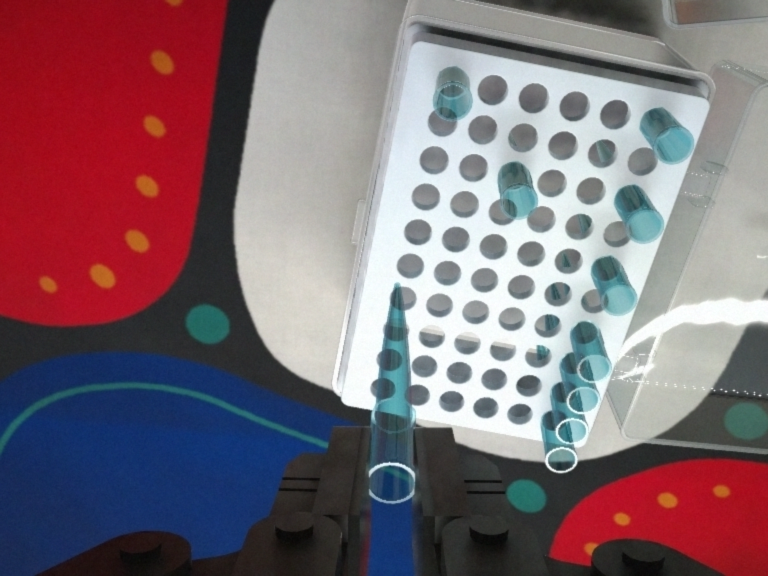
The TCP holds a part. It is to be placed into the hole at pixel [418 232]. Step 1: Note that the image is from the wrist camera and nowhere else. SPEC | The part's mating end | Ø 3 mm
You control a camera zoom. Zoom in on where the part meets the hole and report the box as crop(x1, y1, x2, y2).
crop(340, 140, 550, 350)
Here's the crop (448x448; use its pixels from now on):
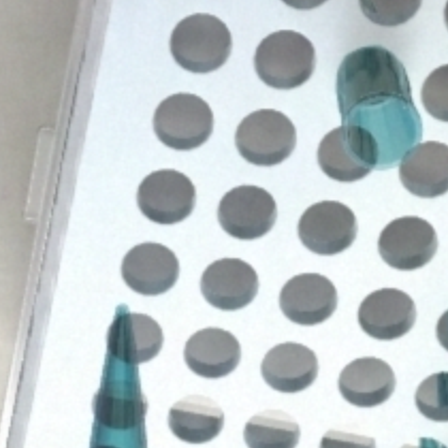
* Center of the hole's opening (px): (166, 196)
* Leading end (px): (122, 309)
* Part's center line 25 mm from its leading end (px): (119, 426)
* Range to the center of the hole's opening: 23.9 cm
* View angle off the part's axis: 28°
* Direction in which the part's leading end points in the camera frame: [0.03, -0.47, 0.88]
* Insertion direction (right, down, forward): [0.05, -0.46, 0.89]
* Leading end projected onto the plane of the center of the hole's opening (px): (132, 193)

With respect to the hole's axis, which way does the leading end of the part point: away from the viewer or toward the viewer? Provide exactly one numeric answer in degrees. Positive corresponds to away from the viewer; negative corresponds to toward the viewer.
-1

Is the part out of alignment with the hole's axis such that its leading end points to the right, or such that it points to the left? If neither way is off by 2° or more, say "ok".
ok

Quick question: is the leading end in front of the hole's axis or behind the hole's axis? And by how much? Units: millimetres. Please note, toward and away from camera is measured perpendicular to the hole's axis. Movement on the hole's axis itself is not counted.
In front, 0.1 mm

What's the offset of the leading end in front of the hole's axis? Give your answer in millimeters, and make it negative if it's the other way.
0.1
